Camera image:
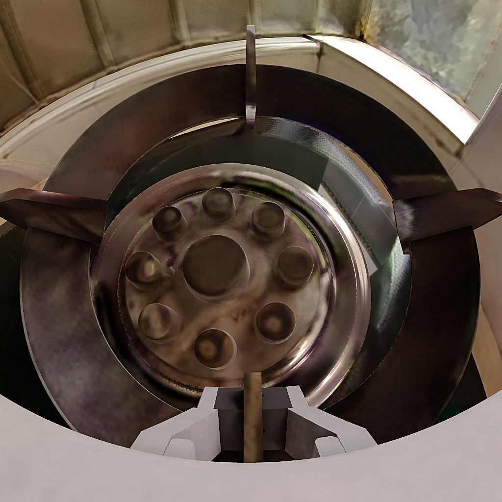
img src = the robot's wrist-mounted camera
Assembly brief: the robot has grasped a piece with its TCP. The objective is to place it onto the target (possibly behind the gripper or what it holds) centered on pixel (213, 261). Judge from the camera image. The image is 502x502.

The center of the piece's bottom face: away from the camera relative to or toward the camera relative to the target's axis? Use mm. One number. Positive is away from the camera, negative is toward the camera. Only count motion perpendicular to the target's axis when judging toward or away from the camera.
-5
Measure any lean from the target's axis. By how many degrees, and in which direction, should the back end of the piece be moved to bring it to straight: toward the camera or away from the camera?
6.2°, away from the camera
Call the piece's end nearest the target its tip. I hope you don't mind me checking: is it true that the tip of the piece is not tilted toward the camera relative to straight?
Yes
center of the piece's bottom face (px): [250, 251]
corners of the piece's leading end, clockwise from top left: [81, 251], [250, 117], [419, 251], [251, 452]
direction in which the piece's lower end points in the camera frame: [-0.01, 0.34, 0.94]
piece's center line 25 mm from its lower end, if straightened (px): [250, 228]
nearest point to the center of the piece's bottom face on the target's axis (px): [209, 251]
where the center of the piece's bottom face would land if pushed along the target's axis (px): [250, 262]
